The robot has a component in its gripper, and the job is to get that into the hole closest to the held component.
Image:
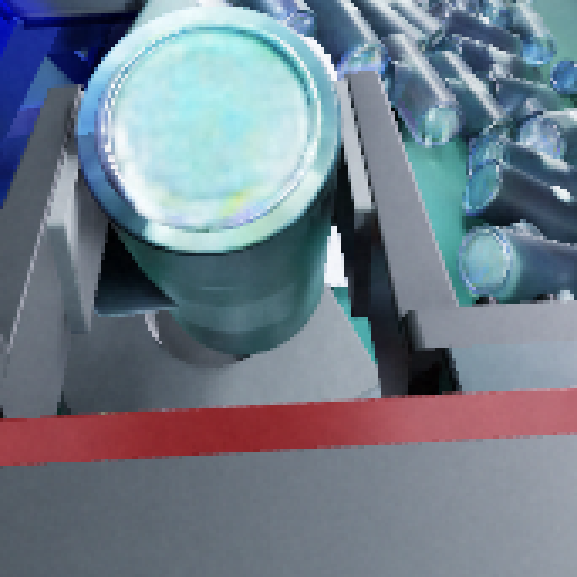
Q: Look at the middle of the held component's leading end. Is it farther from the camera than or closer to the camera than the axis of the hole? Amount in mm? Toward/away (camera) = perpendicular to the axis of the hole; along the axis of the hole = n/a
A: Closer, 10.1 mm
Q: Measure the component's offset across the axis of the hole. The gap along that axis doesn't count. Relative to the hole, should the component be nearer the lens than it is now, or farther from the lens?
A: Farther
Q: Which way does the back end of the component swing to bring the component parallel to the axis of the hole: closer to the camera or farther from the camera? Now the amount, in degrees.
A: Farther, 3°
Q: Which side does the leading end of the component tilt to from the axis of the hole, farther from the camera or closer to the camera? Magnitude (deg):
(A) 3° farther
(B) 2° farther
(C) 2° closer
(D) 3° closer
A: A
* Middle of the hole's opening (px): [214, 290]
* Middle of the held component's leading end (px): [243, 268]
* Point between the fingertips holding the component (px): [218, 137]
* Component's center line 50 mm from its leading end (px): [231, 217]
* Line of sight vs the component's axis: 14°
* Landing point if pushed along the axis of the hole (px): [253, 308]
